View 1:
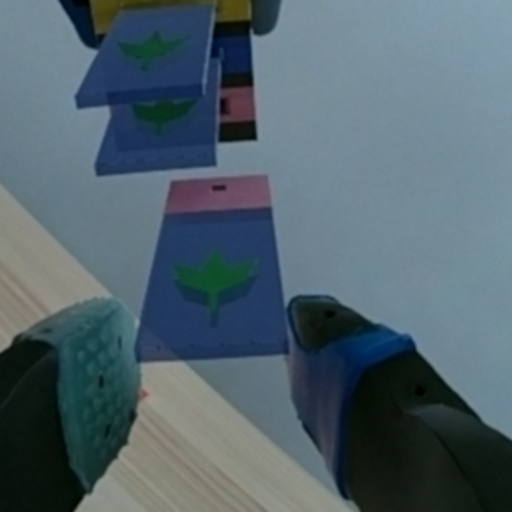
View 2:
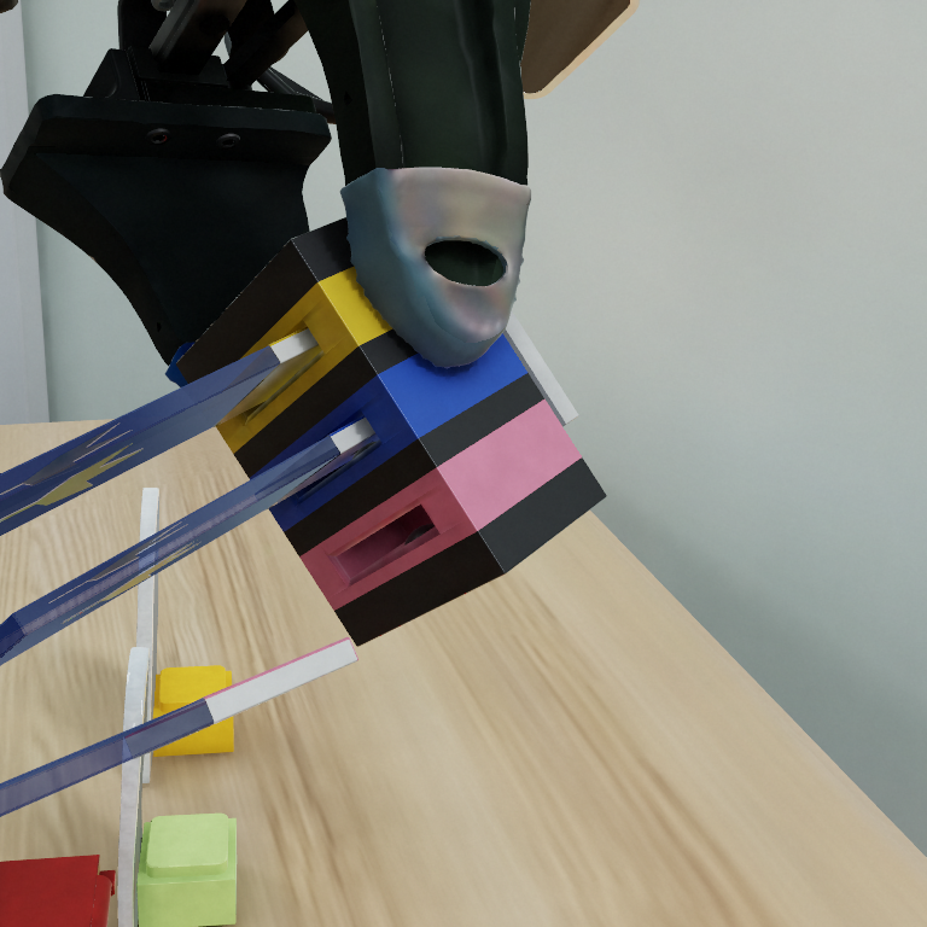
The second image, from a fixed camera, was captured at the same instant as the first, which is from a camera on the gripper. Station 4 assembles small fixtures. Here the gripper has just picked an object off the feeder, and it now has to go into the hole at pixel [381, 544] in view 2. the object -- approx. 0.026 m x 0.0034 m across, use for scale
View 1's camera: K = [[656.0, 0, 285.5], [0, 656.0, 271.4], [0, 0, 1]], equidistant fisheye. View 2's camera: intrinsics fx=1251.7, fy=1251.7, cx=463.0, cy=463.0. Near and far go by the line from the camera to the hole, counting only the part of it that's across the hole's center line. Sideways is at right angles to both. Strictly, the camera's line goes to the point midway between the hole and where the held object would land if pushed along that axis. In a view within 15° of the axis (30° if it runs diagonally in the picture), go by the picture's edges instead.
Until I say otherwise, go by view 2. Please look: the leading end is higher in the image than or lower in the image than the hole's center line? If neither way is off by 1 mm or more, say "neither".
Lower
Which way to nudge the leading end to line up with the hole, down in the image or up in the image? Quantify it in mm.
Up, 8.9 mm
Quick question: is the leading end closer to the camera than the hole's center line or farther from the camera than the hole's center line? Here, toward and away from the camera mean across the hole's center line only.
Closer
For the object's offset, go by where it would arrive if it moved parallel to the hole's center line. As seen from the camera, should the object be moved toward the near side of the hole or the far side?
far
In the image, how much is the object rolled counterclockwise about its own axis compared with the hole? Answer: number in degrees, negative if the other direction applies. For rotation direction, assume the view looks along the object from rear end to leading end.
0
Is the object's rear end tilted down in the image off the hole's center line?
No
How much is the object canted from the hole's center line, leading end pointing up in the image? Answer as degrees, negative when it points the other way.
-11
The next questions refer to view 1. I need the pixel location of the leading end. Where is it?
[219, 182]
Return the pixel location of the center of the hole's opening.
[182, 108]
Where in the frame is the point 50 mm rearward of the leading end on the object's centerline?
[215, 275]
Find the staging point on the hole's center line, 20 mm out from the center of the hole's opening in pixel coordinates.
[177, 140]
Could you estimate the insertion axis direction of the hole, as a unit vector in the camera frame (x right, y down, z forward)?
[-0.06, -0.65, 0.76]
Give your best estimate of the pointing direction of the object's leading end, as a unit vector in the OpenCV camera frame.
[-0.07, -0.49, 0.87]
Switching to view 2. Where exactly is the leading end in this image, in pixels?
[307, 669]
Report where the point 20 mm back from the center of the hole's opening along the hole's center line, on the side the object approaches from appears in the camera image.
[289, 605]
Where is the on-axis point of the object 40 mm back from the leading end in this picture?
[30, 788]
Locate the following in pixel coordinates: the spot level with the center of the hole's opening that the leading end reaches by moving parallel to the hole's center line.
[447, 568]
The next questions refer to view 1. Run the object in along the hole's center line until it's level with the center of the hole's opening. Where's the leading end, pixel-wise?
[222, 130]
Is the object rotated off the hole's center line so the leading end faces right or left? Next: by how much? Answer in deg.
Right, 1 degree
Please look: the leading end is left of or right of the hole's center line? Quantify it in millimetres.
Right, 12.6 mm
